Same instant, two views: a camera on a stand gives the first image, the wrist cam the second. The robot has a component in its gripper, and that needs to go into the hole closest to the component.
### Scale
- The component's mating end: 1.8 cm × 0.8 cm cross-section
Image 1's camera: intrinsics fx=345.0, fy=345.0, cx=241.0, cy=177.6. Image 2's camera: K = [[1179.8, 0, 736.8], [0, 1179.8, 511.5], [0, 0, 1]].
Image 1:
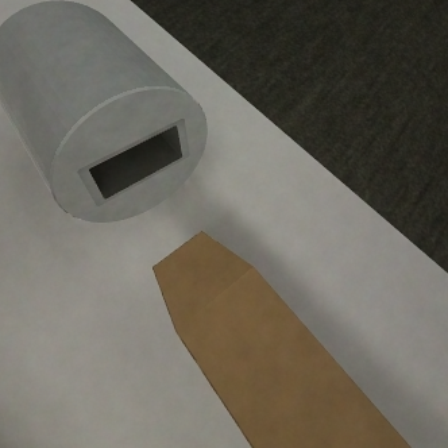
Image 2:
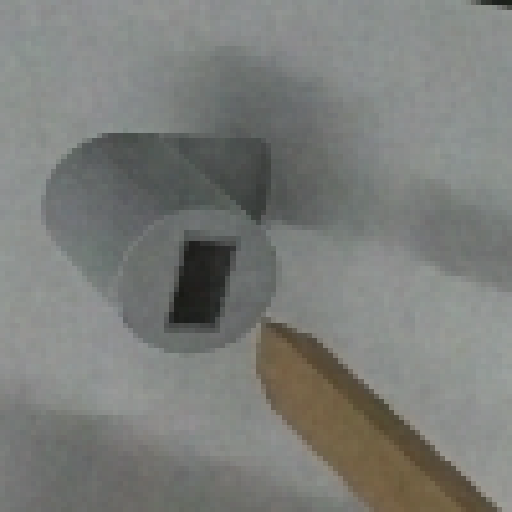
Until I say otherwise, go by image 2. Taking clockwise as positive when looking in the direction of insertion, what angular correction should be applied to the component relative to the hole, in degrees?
5°
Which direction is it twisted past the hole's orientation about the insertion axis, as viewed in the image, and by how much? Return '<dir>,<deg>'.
counterclockwise,5
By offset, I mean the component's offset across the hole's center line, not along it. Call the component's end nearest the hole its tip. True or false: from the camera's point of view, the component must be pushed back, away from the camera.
False
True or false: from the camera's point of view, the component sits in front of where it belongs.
False
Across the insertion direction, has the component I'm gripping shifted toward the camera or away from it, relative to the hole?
It has shifted away from the camera.
